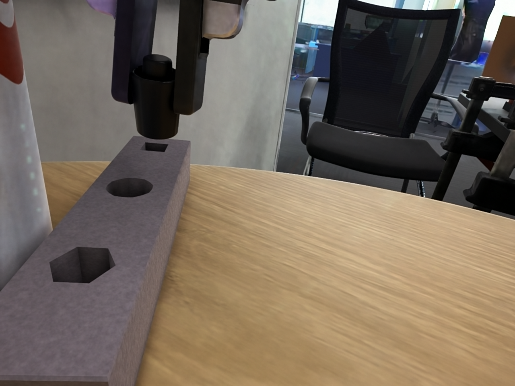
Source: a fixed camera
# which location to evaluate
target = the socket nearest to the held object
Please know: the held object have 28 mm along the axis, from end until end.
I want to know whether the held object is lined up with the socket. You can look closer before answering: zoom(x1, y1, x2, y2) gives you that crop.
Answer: zoom(60, 50, 250, 240)
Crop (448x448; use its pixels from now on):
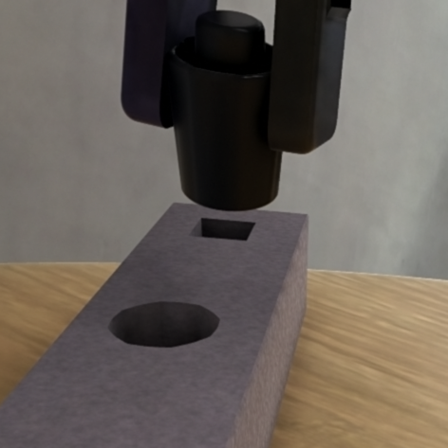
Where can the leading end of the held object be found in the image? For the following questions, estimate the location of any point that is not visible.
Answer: (230, 189)
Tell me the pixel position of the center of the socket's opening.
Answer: (165, 323)
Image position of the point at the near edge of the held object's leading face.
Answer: (232, 212)
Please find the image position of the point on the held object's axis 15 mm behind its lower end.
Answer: (230, 103)
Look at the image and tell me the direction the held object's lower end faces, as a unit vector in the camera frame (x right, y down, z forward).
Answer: [-0.17, 0.79, 0.59]
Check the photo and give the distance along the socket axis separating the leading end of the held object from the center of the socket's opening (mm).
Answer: 24.7
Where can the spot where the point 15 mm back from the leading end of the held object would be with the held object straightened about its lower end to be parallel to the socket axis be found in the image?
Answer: (229, 98)
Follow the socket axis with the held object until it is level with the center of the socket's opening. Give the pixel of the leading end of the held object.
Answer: (232, 321)
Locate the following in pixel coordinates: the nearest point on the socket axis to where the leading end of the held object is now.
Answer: (157, 187)
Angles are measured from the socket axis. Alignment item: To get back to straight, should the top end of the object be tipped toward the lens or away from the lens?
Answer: The top end should be tipped 10° away from the lens.
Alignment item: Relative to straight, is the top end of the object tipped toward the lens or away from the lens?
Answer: The top end is tipped 10° toward the lens.
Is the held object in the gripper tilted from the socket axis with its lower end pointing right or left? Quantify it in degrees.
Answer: 0°
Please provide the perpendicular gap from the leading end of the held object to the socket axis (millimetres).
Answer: 11.4
